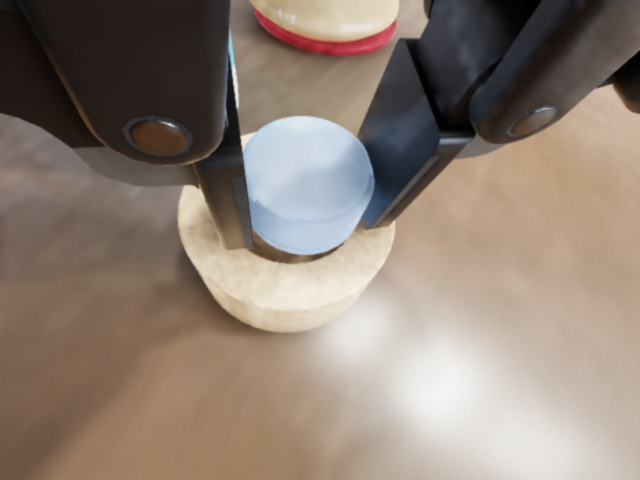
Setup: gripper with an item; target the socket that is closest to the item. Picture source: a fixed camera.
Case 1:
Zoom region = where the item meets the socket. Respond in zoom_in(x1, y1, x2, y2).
zoom_in(200, 80, 470, 350)
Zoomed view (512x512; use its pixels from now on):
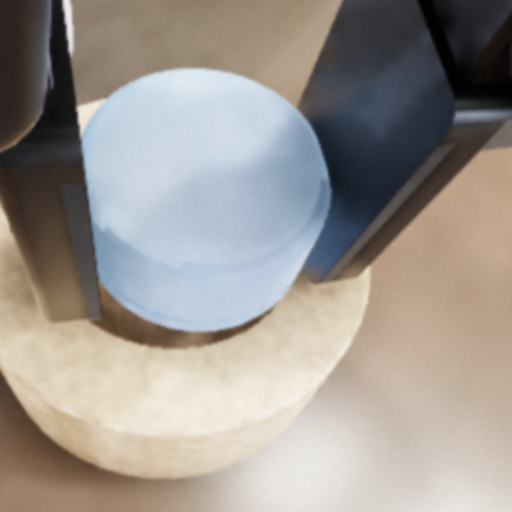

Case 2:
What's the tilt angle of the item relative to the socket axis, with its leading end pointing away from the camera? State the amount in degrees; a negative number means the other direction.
5

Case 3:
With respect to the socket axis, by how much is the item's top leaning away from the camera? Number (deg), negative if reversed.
-5

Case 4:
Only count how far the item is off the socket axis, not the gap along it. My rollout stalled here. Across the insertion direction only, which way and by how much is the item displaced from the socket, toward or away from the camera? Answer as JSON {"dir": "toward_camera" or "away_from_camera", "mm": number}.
{"dir": "toward_camera", "mm": 1}

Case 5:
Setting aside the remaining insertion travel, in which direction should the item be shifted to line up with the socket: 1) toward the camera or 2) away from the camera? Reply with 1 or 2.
2
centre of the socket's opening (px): [174, 233]
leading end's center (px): [196, 230]
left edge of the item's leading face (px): [84, 216]
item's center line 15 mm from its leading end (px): [208, 165]
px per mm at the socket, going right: 6.9
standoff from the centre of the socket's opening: 0.002 m
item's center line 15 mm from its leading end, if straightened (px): [205, 155]
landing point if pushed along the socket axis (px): [194, 239]
